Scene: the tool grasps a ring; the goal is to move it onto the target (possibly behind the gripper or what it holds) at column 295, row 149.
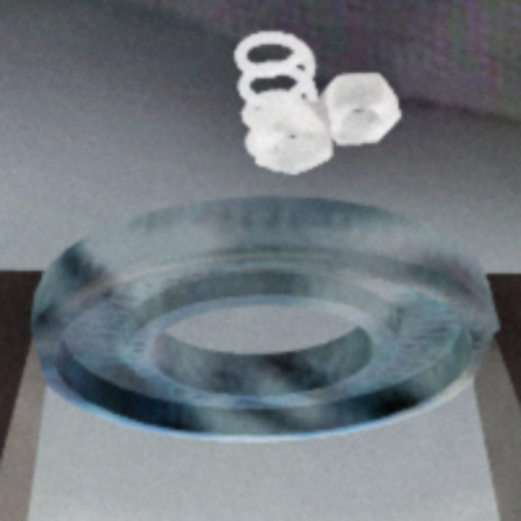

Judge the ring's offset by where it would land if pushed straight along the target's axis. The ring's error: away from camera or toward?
Toward the camera.
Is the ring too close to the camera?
Yes.
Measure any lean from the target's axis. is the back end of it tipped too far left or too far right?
left
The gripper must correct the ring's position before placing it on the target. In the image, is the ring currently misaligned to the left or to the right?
To the left
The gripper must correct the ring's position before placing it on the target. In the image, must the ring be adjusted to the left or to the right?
To the right
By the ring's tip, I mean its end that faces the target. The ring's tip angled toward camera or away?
toward
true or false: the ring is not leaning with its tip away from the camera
true
